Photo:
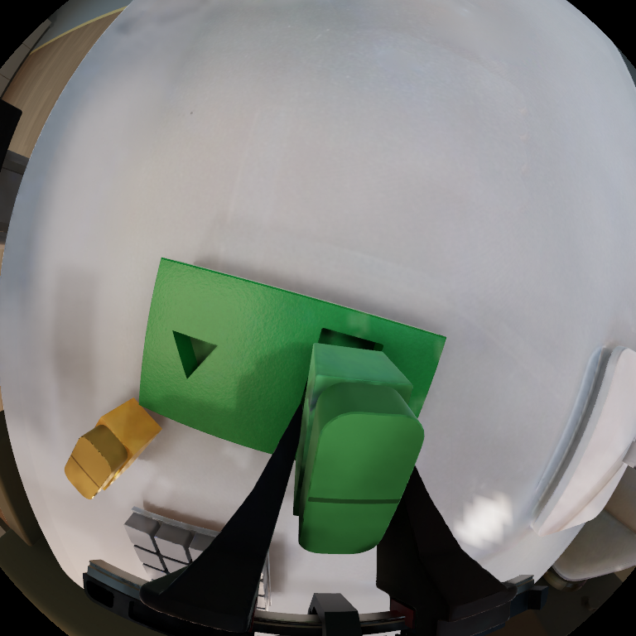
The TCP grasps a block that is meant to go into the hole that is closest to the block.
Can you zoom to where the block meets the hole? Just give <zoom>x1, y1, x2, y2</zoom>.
<zoom>200, 310, 470, 580</zoom>
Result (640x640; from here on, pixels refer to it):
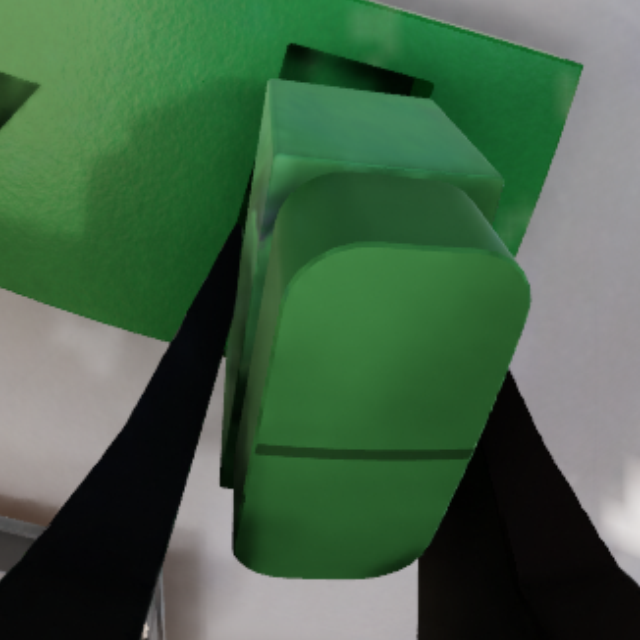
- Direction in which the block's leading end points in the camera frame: [-0.03, -0.16, 0.99]
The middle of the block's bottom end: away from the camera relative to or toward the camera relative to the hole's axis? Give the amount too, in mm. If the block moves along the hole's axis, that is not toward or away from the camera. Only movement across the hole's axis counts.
Away, 2 mm
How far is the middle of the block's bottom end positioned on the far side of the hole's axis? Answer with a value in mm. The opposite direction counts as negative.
2
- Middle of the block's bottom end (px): (323, 240)
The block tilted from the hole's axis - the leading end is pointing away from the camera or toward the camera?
Toward
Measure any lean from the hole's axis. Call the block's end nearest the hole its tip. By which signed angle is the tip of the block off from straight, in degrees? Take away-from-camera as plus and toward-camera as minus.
-4°
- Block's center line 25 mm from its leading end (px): (338, 312)
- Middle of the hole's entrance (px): (319, 202)
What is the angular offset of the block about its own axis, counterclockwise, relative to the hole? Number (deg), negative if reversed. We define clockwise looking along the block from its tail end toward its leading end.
7
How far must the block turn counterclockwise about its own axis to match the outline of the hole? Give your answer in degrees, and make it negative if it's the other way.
-7
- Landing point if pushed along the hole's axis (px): (319, 213)
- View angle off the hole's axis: 21 degrees
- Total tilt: 5 degrees
